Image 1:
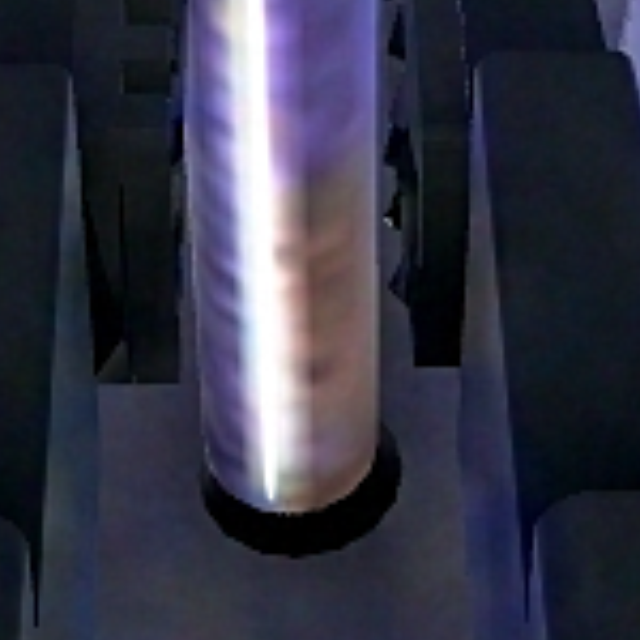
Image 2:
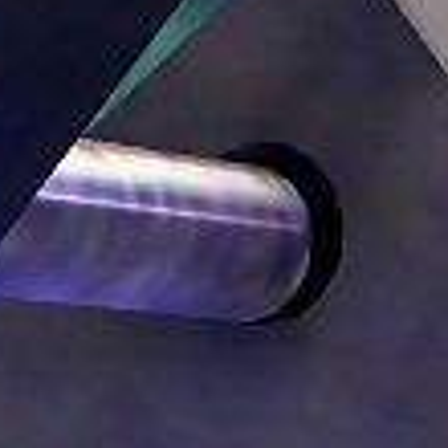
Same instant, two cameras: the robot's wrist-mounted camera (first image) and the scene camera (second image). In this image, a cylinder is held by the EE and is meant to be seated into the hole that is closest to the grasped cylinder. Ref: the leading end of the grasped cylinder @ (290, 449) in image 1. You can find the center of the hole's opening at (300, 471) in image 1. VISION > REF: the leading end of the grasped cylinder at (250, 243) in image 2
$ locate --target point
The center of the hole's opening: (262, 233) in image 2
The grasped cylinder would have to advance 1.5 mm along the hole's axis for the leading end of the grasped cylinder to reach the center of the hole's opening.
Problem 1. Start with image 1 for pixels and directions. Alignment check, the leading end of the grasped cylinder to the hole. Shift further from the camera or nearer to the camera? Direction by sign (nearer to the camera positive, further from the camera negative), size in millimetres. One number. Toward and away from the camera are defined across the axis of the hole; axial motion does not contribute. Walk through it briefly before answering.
Image 1: leading end at (290, 449), hole at (300, 471)
Image 2: leading end at (250, 243), hole at (262, 233)
Let g be the gap along the axis, d the offset away from image 1's camera, and s the offset to the right in image 1
s ≈ -0.4 mm
In image 1 it looks 1.4 mm out along the axis: 0.61 g + 0.79 d = 1.4
In image 2 it looks 0.8 mm across the axis (down is positive): 0.89 d - 0.46 s = 0.8
Solving: g = 1.4 mm, d = 0.7 mm
=> 0.7
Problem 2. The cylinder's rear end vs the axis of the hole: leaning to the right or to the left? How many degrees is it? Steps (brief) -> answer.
Leading end at (290, 449)
30 mm back along its center line: (278, 103)
If it were straight, that would be at (246, 111)
The difference has a component of 33.7 px to the right
At about 17.99 px/mm, that's 33.7 / 17.99 = 1.9 mm
Its rear end leans asin(1.9 / 30) = 4° that way, so its leading end points to the left
=> right, 4°
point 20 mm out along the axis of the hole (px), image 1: (272, 257)
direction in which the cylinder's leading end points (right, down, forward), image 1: [0.02, 0.78, 0.63]
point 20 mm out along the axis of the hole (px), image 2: (108, 219)
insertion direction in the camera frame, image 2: [0.45, 0.02, 0.89]
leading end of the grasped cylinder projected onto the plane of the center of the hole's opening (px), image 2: (261, 244)
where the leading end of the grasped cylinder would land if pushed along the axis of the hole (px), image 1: (292, 464)
